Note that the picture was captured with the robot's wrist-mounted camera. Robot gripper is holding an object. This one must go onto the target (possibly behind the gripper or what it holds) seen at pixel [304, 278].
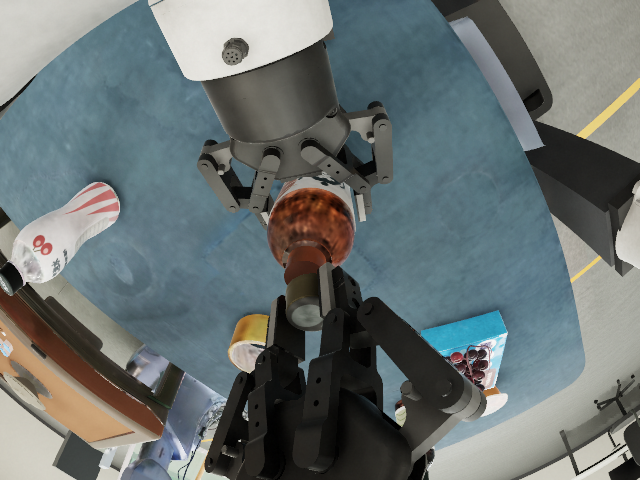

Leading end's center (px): (312, 293)
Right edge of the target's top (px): (325, 280)
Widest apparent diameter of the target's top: 42 px
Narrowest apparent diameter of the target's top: 33 px
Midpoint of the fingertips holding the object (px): (310, 297)
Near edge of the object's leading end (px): (314, 273)
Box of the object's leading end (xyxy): [285, 273, 338, 310]
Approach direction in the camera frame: [0.04, -0.50, 0.87]
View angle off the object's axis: 44°
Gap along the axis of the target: 0.82 cm
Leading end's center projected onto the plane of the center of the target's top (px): (312, 284)
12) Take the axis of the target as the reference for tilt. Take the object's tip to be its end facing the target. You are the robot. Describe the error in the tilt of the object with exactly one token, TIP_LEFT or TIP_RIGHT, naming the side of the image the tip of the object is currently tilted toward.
TIP_LEFT
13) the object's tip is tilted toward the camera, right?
yes
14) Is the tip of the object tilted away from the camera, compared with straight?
No
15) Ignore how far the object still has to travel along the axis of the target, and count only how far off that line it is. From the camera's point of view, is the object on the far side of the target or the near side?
The far side
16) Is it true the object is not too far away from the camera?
No
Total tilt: 6°
